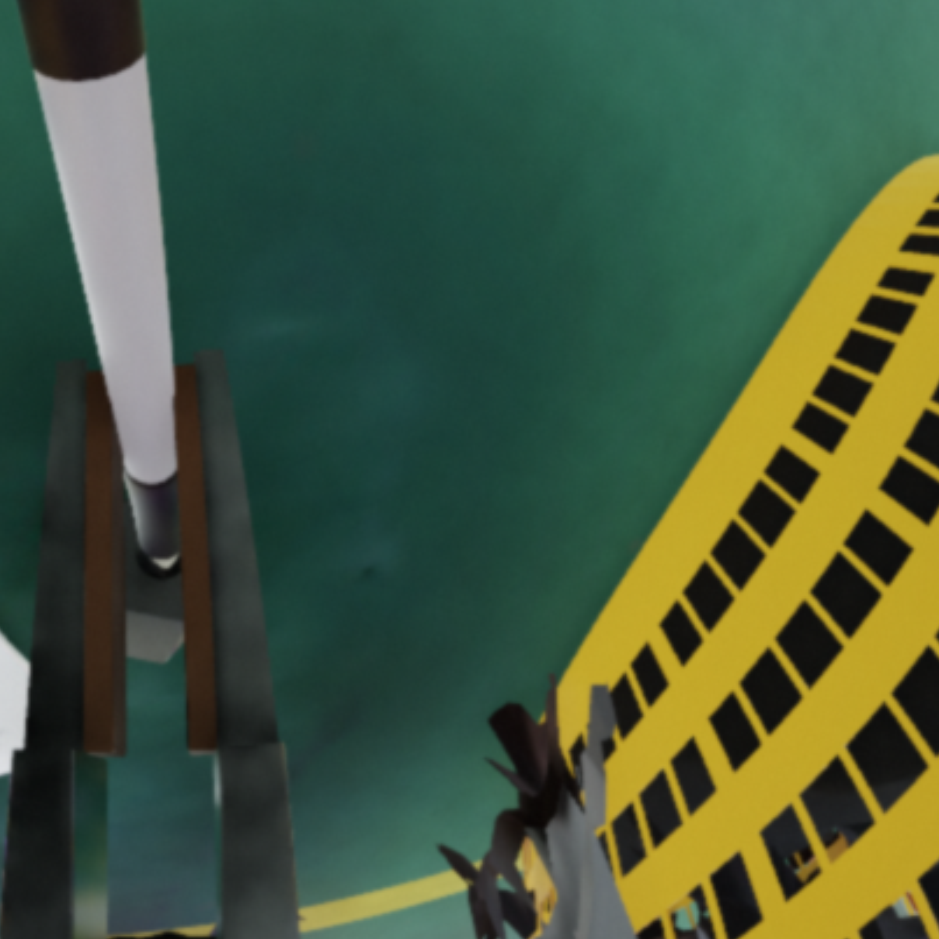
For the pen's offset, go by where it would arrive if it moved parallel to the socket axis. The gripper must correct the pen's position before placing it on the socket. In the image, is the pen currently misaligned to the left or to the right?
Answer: To the right

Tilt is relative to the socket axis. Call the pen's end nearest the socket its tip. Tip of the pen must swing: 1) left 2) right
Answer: 1

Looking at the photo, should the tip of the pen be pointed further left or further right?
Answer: It should be pointed further left.

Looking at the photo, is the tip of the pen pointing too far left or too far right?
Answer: It's pointing too far right.

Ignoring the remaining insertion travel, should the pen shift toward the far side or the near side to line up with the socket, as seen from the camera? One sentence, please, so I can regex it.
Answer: It should shift toward the far side.

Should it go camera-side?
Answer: No.

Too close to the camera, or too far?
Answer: Too close.

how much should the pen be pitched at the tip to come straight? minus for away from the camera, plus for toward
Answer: +4°

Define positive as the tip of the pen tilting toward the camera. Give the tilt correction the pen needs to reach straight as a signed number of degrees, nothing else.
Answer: 4
